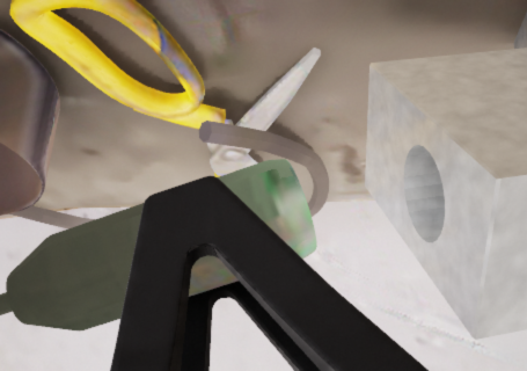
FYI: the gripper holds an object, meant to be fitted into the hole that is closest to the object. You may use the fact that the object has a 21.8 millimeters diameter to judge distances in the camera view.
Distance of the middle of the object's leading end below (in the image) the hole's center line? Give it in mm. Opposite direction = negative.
-1.5

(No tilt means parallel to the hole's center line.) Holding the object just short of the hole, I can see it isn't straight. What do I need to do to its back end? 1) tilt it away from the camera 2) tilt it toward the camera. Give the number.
2

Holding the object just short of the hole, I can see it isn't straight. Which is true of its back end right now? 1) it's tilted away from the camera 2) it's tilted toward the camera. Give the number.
1

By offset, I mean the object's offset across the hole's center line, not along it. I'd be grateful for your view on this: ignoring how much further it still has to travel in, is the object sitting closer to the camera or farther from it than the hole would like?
closer

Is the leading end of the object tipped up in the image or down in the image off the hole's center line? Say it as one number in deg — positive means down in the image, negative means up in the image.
-10

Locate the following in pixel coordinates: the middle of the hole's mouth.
(422, 193)

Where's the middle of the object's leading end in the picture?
(301, 204)

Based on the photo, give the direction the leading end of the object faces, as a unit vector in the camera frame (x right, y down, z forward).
[0.94, -0.31, 0.13]

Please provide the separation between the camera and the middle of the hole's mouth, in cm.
15.4 cm

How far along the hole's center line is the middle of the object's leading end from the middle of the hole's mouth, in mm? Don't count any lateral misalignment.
32.7 mm

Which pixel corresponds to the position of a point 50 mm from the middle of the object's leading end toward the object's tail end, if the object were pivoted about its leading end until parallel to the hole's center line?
(49, 239)

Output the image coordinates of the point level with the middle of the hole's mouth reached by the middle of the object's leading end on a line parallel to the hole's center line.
(445, 183)
